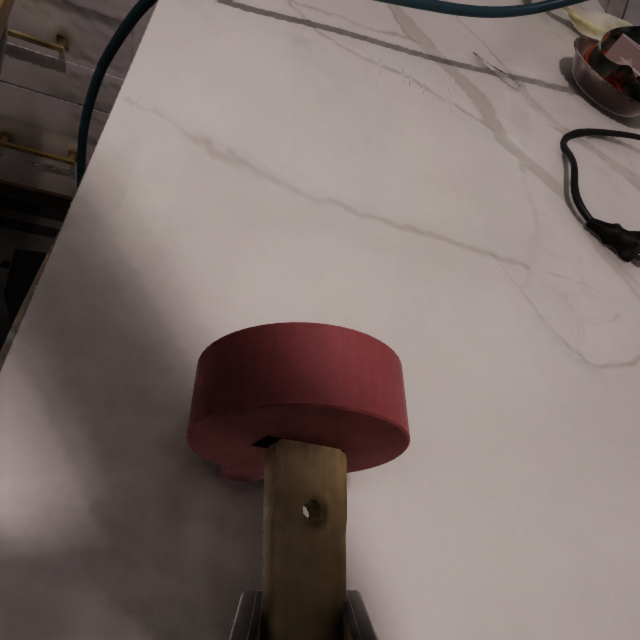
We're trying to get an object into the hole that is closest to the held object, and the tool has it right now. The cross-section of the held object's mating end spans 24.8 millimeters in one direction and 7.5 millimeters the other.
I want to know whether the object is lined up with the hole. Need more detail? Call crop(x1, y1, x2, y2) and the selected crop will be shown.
crop(220, 420, 440, 640)
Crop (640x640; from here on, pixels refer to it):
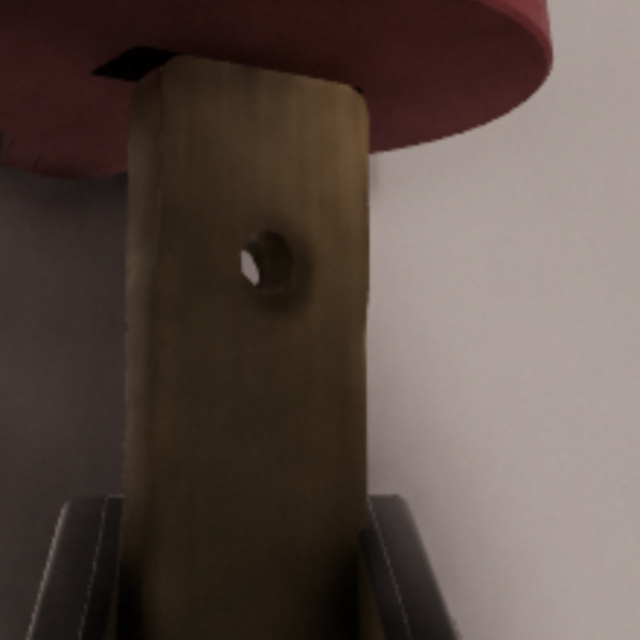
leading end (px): (251, 76)
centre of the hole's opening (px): (229, 81)
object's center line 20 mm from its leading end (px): (251, 276)
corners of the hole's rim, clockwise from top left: (87, 73), (135, 43), (366, 89), (311, 114)
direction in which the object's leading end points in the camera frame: [-0.02, -0.83, 0.56]
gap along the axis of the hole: 0.3 mm
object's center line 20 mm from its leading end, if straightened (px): (248, 277)
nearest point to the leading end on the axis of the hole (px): (229, 84)
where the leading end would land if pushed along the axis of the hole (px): (251, 73)

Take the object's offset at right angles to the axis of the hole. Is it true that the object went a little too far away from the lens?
No

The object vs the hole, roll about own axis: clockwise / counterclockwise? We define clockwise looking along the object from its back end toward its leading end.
counterclockwise

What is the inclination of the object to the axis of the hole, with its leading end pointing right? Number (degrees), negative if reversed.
-1
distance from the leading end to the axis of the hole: 3.6 mm
